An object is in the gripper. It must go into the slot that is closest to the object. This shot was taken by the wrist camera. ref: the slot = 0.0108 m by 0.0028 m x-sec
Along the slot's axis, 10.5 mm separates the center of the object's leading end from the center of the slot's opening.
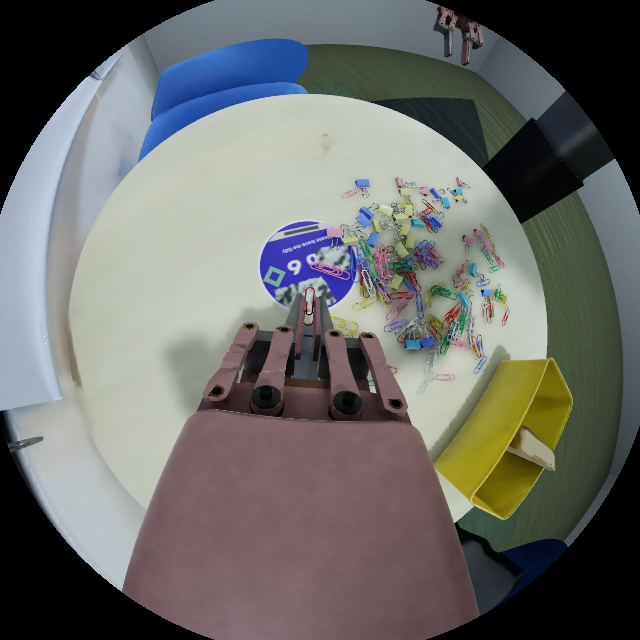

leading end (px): (307, 325)
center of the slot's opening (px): (310, 336)
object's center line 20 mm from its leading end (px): (310, 303)
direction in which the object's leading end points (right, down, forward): [-0.10, 0.89, 0.45]
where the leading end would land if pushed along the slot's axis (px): (306, 336)
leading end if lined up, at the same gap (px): (311, 325)
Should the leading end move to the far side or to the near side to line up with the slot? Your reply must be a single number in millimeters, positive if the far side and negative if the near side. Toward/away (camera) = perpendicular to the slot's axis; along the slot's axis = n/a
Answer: 1.7
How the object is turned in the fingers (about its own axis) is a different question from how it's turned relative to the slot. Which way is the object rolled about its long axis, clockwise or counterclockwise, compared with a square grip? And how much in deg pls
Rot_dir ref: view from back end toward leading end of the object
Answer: Unclear from this view: somewhere between 16° clockwise and 26° counterclockwise. I'd look again from closer, or from another side.
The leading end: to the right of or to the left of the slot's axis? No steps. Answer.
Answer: left
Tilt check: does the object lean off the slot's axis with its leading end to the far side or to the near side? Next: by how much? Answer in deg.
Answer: 0°
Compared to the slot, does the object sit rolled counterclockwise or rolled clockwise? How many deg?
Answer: Unclear from this view: probably between 24° clockwise and 18° counterclockwise. A closer look or another angle would help.
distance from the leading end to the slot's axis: 3.2 mm
